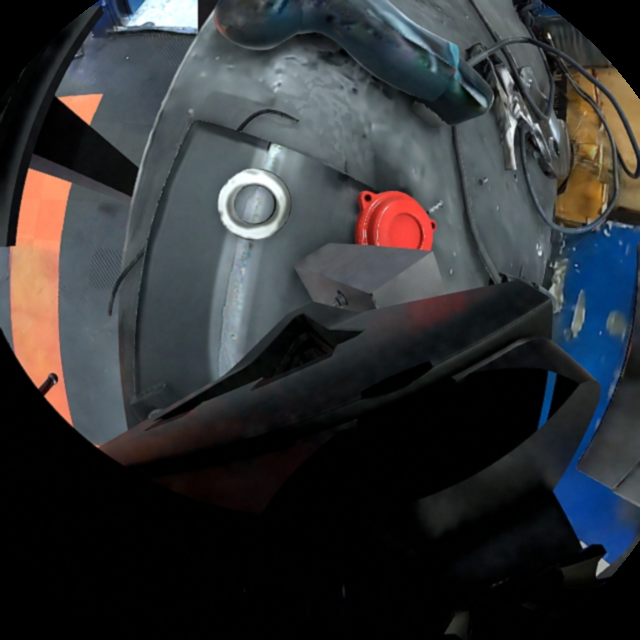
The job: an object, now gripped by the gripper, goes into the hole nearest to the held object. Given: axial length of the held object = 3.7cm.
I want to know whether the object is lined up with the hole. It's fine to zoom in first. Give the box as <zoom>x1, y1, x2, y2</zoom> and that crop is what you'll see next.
<zoom>300, 220, 400, 320</zoom>
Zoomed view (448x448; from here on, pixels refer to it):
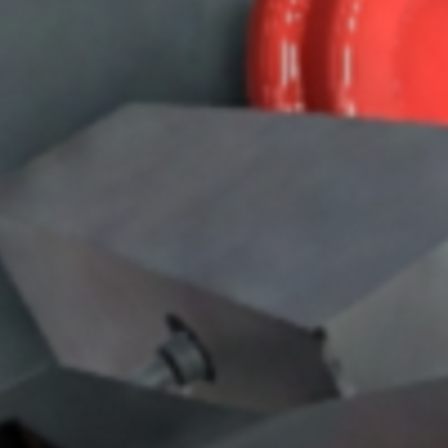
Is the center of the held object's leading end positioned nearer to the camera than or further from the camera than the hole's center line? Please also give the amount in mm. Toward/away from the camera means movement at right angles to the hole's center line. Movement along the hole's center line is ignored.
Nearer, 7.9 mm
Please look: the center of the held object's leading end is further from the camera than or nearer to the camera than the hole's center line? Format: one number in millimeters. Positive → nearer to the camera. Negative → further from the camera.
7.9
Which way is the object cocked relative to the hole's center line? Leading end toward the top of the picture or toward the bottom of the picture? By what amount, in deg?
Down, 0.5°
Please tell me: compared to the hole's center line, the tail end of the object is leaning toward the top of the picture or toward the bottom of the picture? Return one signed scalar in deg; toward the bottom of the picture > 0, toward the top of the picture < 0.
-0.5
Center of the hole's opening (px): [190, 348]
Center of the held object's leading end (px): [196, 350]
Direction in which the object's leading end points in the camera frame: [0.83, -0.54, 0.13]
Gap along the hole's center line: 1.7 mm
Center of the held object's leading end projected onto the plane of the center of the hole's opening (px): [213, 339]
